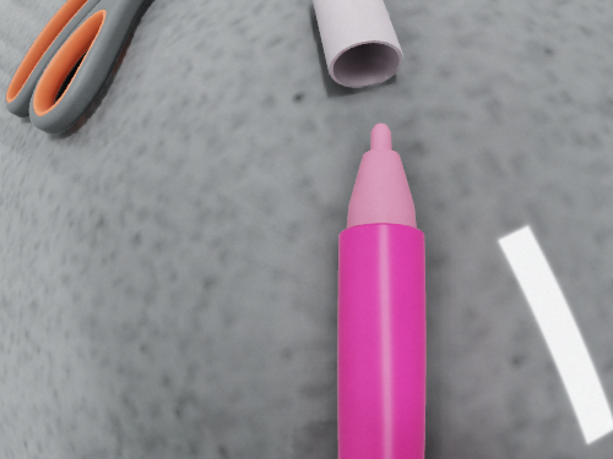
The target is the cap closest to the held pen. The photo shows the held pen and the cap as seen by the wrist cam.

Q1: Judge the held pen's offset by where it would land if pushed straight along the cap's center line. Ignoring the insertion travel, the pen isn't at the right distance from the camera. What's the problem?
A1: It's too far from the camera.

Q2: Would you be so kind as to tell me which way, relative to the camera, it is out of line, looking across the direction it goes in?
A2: Away from the camera

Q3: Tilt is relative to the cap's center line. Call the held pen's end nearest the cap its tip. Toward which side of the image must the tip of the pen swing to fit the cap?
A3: Left

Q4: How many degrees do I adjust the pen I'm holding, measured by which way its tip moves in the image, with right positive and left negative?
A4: -12°

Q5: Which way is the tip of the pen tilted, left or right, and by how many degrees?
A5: Right, 12 degrees
